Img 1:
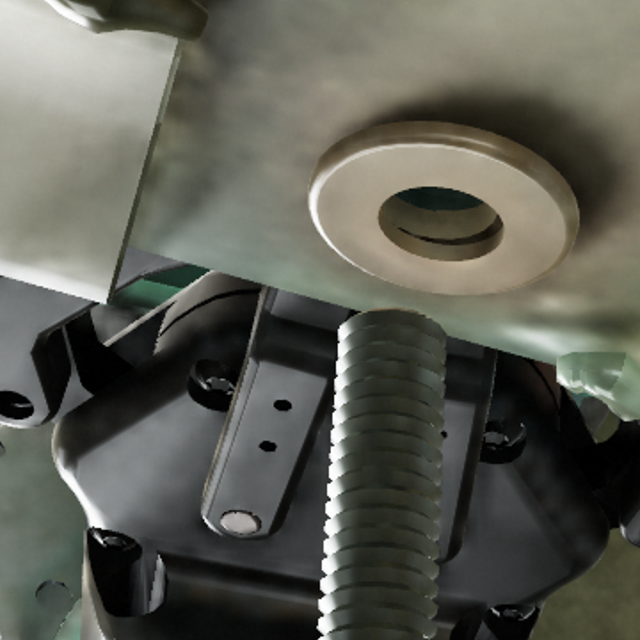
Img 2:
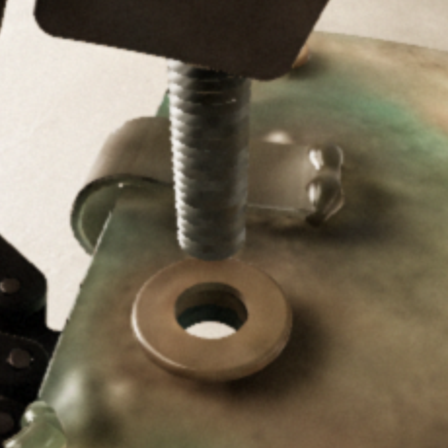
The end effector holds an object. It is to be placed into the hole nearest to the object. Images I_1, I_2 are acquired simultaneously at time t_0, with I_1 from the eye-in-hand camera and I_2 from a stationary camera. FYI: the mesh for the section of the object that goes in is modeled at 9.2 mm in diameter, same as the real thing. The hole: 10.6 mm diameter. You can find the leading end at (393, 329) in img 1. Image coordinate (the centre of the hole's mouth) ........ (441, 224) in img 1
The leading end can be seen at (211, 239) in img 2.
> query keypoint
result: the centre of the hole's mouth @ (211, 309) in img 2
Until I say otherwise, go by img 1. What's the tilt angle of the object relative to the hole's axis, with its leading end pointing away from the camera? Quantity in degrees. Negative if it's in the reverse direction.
-1
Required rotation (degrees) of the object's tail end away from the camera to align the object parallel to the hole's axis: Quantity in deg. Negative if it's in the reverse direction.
-1
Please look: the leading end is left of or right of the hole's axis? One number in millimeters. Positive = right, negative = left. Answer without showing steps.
-2.6
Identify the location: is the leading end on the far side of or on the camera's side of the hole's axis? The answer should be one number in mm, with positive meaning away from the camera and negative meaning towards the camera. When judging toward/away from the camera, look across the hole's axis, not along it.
-0.2
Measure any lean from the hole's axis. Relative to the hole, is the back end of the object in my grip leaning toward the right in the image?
Yes
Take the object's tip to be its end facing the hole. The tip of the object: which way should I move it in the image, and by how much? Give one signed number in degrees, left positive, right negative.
-6°
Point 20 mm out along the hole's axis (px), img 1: (410, 425)
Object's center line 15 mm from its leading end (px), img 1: (384, 493)
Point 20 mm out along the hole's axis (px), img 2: (211, 203)
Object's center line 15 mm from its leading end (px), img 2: (210, 156)
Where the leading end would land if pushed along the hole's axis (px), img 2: (211, 296)
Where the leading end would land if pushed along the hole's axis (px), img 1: (411, 218)
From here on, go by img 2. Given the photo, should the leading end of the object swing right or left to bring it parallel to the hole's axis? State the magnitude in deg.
1° left
